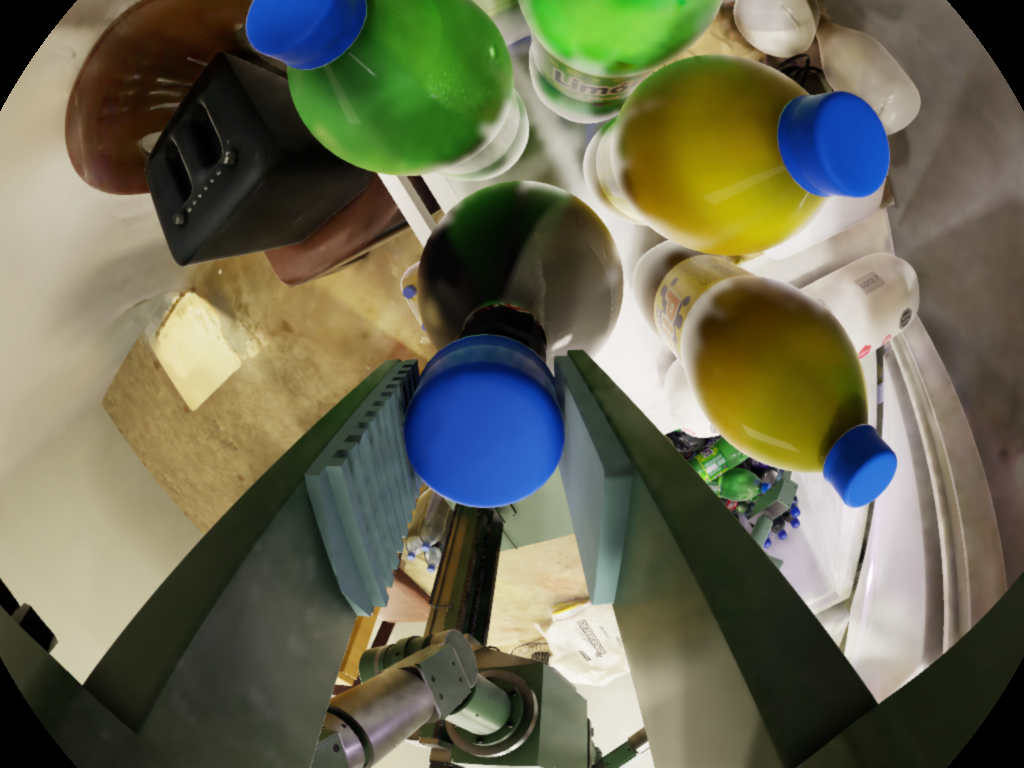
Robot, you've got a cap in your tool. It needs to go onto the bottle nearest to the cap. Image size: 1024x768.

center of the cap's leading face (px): [486, 405]
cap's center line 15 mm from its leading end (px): [483, 436]
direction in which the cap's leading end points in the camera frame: [-0.02, -0.33, 0.94]
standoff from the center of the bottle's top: 19.1 mm
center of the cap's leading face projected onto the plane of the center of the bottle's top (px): [497, 367]
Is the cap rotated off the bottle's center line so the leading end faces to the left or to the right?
left
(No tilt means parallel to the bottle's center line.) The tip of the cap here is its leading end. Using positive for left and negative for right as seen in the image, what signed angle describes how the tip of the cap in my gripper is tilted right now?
4°
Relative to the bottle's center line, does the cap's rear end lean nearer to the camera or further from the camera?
nearer
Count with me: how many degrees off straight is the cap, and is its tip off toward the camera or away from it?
10 degrees, away from the camera.
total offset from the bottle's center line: 0.1 mm
